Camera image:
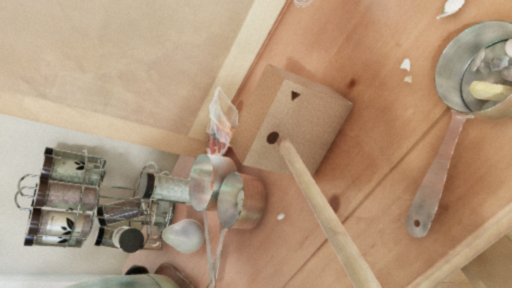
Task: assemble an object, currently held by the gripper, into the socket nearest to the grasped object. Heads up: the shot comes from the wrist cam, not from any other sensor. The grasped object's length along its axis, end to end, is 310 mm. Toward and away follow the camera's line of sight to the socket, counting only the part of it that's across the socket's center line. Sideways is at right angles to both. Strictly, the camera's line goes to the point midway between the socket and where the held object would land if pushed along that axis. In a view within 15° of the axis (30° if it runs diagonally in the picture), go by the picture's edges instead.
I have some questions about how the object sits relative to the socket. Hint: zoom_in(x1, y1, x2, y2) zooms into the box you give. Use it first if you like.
zoom_in(230, 90, 330, 190)
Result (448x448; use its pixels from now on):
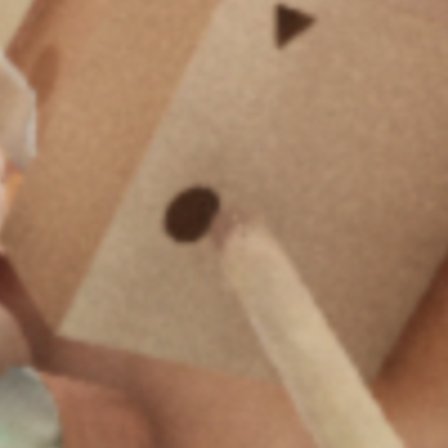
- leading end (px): [232, 225]
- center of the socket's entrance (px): [192, 214]
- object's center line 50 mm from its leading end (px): [303, 351]
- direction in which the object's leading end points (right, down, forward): [-0.19, -0.45, 0.87]
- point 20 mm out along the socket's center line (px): [230, 262]
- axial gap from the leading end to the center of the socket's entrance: 20 mm
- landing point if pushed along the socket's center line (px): [193, 179]
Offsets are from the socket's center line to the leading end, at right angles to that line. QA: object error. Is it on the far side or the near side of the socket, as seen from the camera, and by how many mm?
Near side, 7 mm
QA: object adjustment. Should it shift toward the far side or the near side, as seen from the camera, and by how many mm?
Far side, 7 mm
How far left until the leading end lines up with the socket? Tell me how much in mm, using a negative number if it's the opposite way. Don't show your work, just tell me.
+5
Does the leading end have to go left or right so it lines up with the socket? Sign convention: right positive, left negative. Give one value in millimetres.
-5
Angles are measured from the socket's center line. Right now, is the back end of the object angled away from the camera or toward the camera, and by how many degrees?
Toward the camera, 9.2 degrees
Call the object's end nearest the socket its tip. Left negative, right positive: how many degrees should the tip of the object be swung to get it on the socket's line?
-5.3°
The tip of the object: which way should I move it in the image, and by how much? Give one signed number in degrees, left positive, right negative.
5.3°
